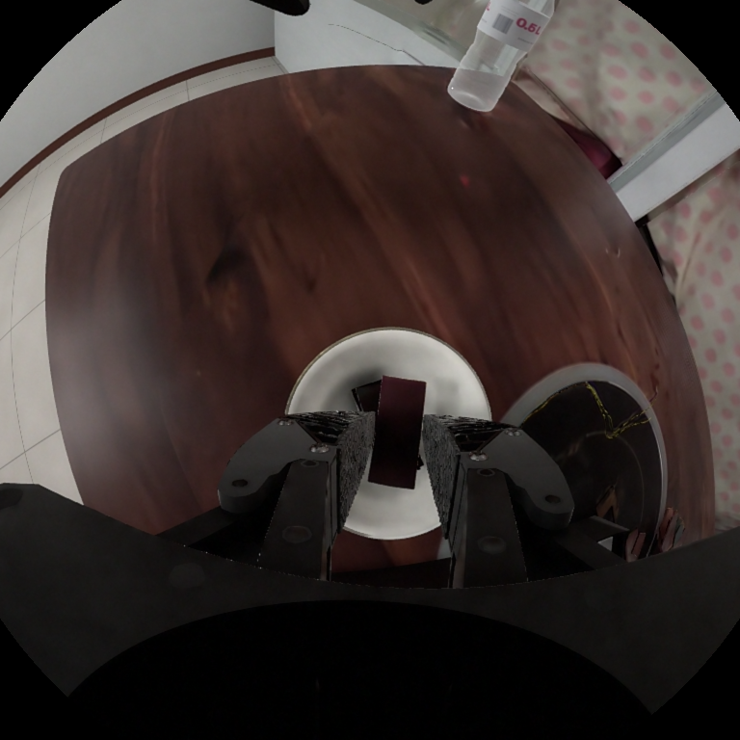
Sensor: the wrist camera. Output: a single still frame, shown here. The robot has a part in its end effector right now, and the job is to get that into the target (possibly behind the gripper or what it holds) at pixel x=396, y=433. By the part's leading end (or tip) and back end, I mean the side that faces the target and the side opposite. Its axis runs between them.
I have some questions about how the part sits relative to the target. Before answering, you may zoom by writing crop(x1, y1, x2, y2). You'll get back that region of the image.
crop(250, 280, 570, 600)
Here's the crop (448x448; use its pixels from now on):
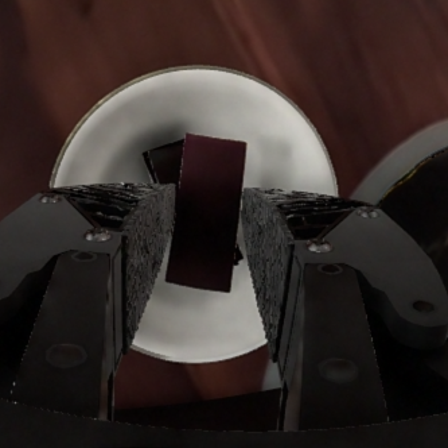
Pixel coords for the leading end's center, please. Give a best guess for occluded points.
(207, 212)
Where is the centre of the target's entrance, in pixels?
(204, 214)
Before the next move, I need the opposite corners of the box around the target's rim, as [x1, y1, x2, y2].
[60, 77, 328, 351]
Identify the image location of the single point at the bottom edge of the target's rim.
(204, 351)
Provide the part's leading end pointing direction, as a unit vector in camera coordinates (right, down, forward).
[0.08, 0.26, 0.96]
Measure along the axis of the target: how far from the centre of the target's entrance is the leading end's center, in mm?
Hard to tell when looking along the axis: probably 0 to 15 mm. A side view would help.
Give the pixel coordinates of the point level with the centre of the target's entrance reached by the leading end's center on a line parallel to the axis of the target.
(202, 211)
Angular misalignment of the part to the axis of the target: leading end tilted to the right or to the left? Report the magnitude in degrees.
right, 14°
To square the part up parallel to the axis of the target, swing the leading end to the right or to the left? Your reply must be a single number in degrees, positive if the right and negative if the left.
-14
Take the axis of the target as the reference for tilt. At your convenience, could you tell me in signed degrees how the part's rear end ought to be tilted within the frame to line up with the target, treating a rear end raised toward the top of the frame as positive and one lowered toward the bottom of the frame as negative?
-5°
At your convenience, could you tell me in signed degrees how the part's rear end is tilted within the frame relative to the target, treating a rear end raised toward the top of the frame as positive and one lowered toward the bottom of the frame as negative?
+5°
